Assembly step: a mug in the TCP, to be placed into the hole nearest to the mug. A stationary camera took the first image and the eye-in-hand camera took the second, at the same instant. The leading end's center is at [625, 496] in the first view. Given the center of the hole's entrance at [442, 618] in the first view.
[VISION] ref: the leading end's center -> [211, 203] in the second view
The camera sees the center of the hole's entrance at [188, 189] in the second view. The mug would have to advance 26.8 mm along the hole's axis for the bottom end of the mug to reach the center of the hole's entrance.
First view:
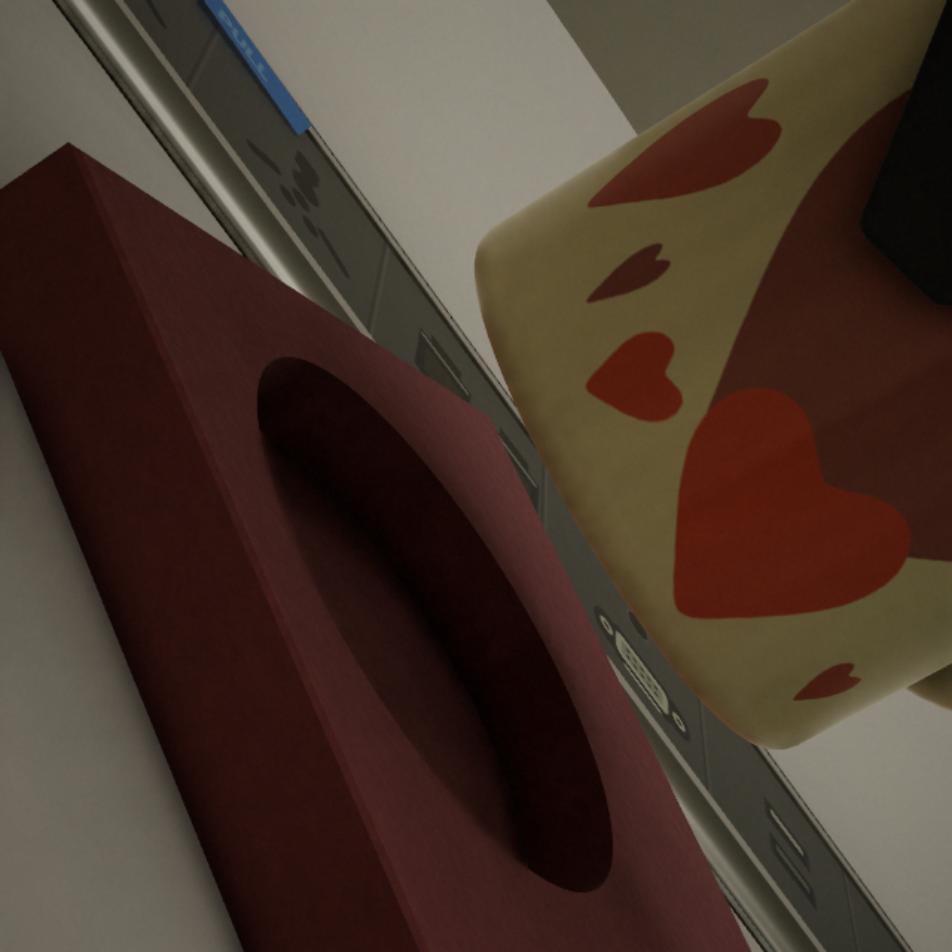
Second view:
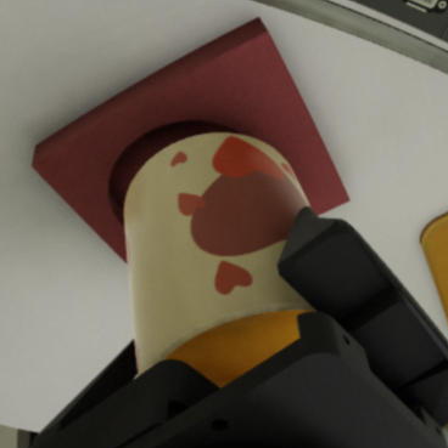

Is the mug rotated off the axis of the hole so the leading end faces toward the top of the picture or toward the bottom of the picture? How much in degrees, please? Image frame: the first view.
Up, 1.6°

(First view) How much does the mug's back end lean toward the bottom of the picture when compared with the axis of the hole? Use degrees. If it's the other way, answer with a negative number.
1.6

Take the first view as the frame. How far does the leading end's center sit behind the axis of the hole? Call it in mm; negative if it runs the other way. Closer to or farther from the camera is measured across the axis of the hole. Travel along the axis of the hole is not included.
14

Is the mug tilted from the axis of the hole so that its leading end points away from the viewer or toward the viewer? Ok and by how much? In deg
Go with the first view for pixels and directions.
Toward, 0.8°
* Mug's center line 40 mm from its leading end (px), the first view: [884, 345]
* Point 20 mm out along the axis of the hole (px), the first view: [568, 541]
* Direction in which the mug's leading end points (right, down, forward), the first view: [-0.84, 0.49, 0.23]
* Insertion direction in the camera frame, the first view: [-0.82, 0.52, 0.24]
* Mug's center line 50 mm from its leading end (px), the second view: [232, 282]
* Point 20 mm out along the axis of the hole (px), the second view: [192, 214]
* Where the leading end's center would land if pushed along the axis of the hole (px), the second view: [203, 169]
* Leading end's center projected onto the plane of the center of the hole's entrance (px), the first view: [461, 597]

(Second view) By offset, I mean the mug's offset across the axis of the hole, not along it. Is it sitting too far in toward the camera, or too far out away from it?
Too far in toward the camera

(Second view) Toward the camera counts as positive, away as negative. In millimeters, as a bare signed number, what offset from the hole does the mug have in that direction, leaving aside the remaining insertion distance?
10
